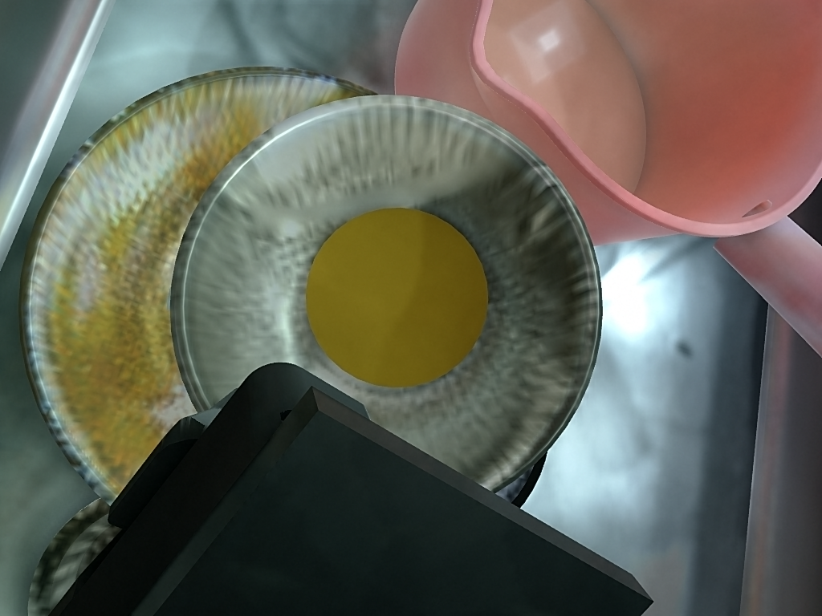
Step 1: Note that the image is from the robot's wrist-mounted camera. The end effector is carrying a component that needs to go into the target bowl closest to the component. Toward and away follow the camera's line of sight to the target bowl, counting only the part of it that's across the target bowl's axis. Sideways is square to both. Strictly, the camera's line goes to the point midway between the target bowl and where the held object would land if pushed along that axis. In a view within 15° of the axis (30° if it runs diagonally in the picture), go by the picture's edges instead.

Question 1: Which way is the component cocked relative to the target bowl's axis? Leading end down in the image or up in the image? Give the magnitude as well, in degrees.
Down, 9 degrees
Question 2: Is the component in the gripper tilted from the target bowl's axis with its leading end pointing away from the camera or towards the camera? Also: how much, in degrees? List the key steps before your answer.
Leading end at (389, 320)
30 mm back along its center line: (388, 308)
If it were straight, that would be at (426, 307)
The difference has a component of 31.1 px towards the camera
At about 3.08 px/mm, that's 31.1 / 3.08 = 10.1 mm
Its back end leans asin(10.1 / 30) = 20° that way, so its leading end points away from the camera
=> Away, 20 degrees
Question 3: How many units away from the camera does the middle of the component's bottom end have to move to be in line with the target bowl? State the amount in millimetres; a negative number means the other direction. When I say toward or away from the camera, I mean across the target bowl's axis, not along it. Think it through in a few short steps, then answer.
Leading end at (389, 320), target bowl at (310, 303)
Gap along the axis ≈ 12.6 mm
Pushed straight in, it lands at (377, 325)
Its miss has a component of 51.6 px away from the camera
Scale that way ≈ 2.7 px/mm
Offset = 51.6 / 2.7 = 19.1 mm
=> -19.1
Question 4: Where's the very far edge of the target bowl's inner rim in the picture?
(494, 223)
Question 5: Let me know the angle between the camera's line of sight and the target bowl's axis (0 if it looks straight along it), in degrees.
17 degrees
